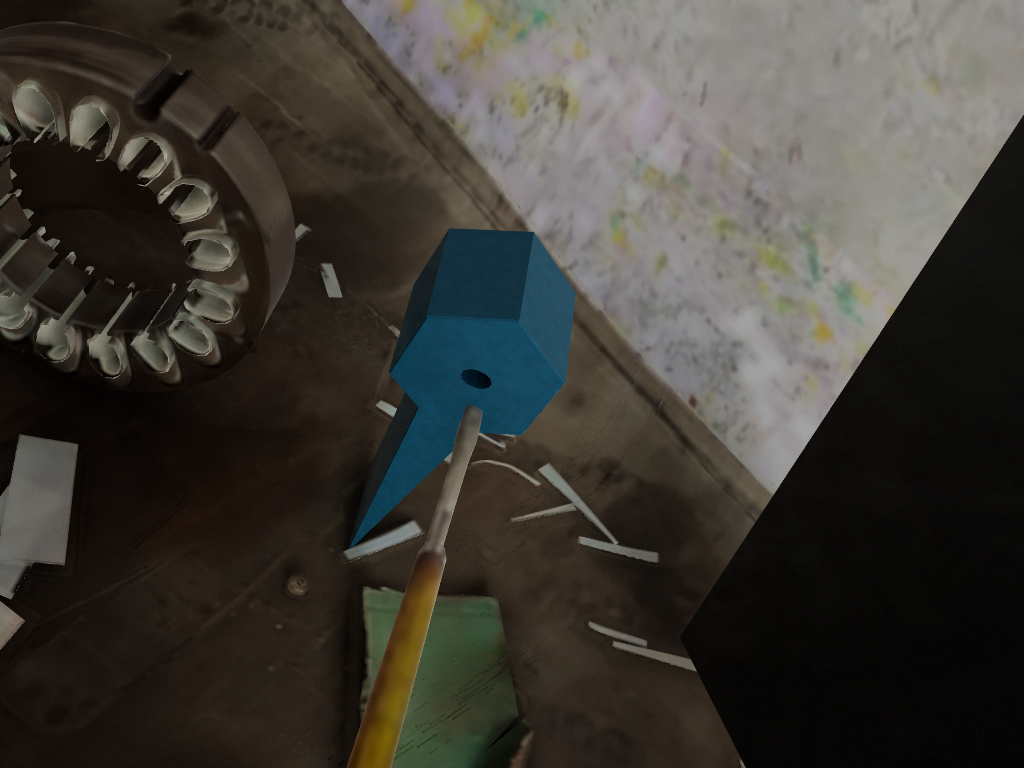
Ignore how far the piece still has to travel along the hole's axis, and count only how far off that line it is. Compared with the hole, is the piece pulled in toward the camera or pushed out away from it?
Pulled in

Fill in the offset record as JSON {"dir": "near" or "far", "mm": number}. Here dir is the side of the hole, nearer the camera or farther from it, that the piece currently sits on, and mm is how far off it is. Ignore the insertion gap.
{"dir": "near", "mm": 4.6}

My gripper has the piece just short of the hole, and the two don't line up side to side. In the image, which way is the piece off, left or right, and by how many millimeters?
Right, 1.1 mm

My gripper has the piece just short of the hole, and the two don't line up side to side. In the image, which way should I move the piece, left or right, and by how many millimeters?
Left, 1.1 mm

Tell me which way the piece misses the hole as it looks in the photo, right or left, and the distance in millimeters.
Right, 1.1 millimeters

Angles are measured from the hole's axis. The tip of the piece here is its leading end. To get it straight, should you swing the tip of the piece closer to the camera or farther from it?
closer

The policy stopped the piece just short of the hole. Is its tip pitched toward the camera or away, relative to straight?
Its tip is pitched away from the camera.

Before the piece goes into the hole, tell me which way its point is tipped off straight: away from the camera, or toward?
Away

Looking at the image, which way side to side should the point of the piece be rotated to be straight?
Left
